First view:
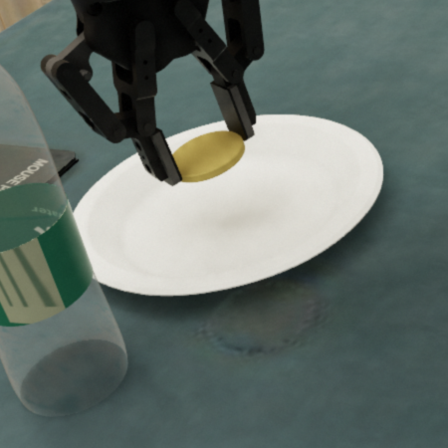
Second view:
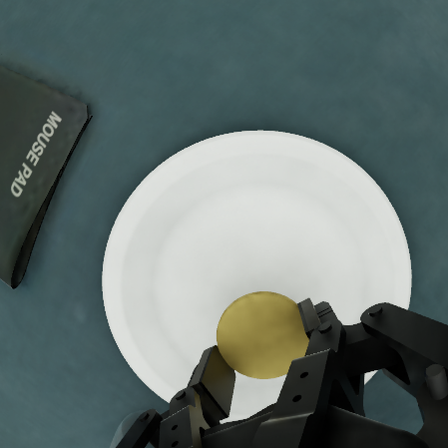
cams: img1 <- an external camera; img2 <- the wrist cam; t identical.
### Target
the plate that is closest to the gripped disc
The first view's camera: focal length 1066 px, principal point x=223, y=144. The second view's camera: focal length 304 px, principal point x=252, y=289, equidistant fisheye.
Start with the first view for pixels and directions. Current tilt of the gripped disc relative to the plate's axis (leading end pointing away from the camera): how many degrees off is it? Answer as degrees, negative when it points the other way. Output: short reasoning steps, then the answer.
If it were straight, the gripped disc would be seen about 62° from end-on
It's seen about 62° from end-on
Its rear end leans 62 - 62 = 0°
=> 0
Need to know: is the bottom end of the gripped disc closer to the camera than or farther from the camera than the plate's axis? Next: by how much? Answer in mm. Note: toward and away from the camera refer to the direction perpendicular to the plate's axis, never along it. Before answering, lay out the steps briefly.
The first view: leading end at x=208, y=160, plate at x=221, y=191
The second view: leading end at x=263, y=335, plate at x=263, y=302
Let g be the gap along the axis, d the offset away from the first view's camera, and s the offset to the right in the first view
s ≈ -2.9 mm
In the first view it looks 20.6 mm out along the axis: 0.87 g + 0.5 d = 20.6
In the second view it looks 16.6 mm out along the axis: 0.34 g - 0.93 d + 0.13 s = 16.6
Solving: g = 28.2 mm, d = -7.9 mm
=> 7.9 mm closer
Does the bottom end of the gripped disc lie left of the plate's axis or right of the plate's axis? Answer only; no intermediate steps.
Left
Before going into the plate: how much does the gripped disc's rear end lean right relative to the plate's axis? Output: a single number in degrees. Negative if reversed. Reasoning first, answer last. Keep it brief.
Leading end at x=208, y=160
10 mm back along its center line: x=202, y=146
If it were straight, that would be at x=204, y=146
The difference has a component of 1.6 px left
At about 1.64 px/mm, that's 1.6 / 1.64 = 1.0 mm
Its rear end leans asin(1.0 / 10) = 6° that way, so its leading end points right
=> -6
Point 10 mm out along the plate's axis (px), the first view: x=217, y=177
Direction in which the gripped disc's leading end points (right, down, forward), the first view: [0.33, 0.83, 0.46]
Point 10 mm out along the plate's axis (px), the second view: x=264, y=308
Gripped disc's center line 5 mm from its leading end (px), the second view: x=263, y=339
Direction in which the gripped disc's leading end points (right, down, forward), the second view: [0.05, -0.30, 0.95]
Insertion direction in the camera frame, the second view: [-0.05, -0.29, 0.96]
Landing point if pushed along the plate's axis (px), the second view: x=259, y=315
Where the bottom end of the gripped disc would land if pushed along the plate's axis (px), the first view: x=219, y=198
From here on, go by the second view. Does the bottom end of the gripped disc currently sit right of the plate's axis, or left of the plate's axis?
Left
